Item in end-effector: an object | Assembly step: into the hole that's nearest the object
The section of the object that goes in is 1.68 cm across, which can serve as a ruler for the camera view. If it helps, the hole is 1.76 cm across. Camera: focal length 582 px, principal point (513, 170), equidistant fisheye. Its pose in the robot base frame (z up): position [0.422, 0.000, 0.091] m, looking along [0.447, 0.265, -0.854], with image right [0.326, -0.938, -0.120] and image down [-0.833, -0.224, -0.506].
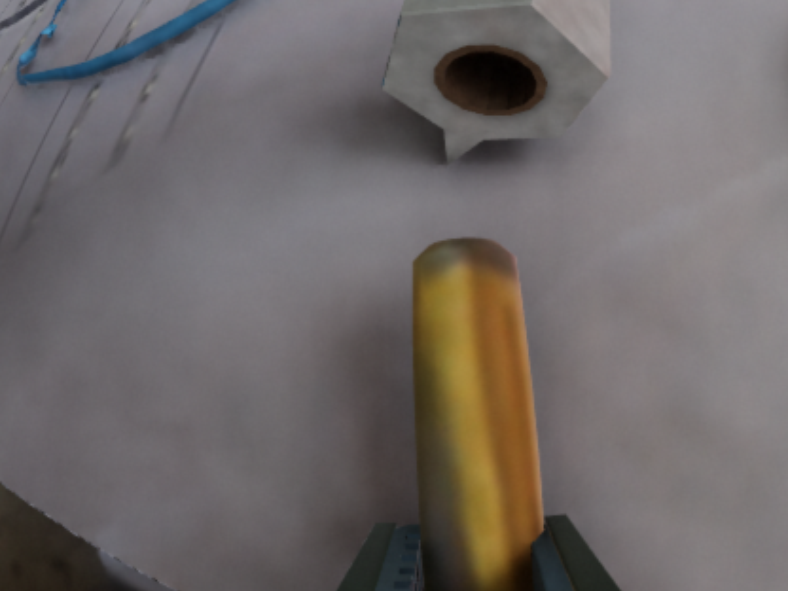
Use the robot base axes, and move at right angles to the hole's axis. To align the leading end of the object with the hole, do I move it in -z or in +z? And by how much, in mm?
-z, 2.5 mm

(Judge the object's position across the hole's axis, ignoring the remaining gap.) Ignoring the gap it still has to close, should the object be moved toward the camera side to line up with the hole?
No

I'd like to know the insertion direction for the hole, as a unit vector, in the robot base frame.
[0.97, 0.24, 0.00]

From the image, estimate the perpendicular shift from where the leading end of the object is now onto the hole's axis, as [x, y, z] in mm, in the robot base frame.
[-0.1, 0.5, -2.5]

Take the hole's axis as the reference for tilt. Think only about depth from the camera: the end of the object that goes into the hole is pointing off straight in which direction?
Toward the camera

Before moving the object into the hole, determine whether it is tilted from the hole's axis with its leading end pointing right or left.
left

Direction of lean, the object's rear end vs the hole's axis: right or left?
right
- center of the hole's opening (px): (489, 82)
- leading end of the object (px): (465, 244)
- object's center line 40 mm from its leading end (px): (471, 507)
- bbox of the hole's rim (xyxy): [444, 51, 536, 110]
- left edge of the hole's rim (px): (442, 76)
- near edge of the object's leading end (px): (468, 233)
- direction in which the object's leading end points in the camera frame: [-0.03, -0.94, 0.35]
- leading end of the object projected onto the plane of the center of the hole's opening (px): (490, 74)
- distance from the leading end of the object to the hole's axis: 2.5 mm
